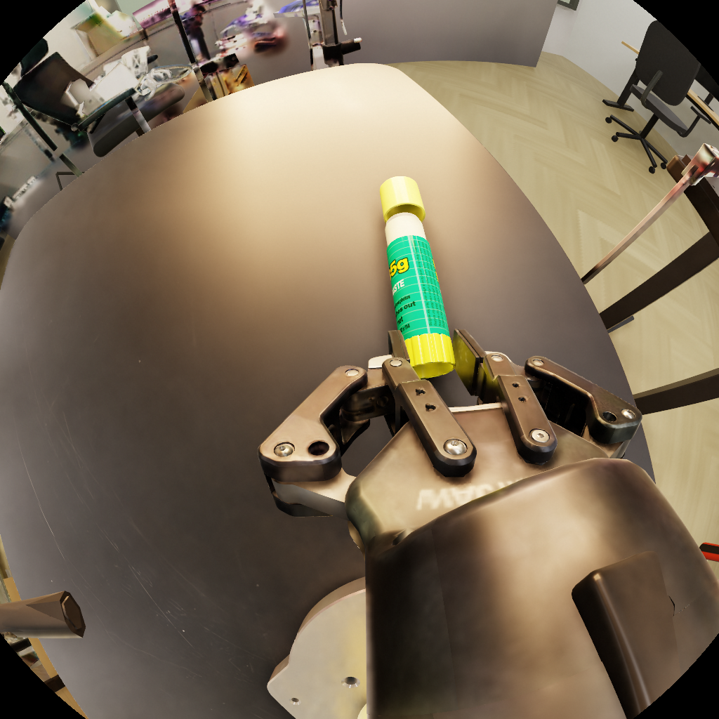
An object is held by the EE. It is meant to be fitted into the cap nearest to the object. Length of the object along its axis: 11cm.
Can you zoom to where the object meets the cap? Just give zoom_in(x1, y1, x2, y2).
zoom_in(300, 140, 520, 360)
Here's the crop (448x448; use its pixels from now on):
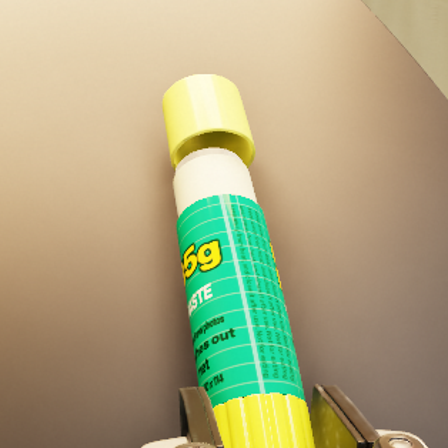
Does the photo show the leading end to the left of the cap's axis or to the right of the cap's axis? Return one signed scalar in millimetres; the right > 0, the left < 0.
-2
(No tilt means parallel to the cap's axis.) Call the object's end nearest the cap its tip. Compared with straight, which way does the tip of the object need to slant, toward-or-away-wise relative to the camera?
Toward the camera
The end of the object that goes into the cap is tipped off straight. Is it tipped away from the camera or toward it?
away
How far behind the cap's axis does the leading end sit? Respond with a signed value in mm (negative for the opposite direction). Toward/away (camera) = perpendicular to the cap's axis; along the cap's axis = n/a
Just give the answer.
3
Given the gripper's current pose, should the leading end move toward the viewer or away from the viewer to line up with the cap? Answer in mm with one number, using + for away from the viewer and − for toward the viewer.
-3
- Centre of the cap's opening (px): (213, 157)
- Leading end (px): (209, 171)
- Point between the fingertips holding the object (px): (256, 419)
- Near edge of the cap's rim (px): (208, 131)
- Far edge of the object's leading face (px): (214, 193)
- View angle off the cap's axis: 50°
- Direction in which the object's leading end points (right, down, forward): [-0.07, -0.94, 0.34]
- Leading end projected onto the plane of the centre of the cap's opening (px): (207, 163)
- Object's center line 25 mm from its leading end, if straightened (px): (220, 227)
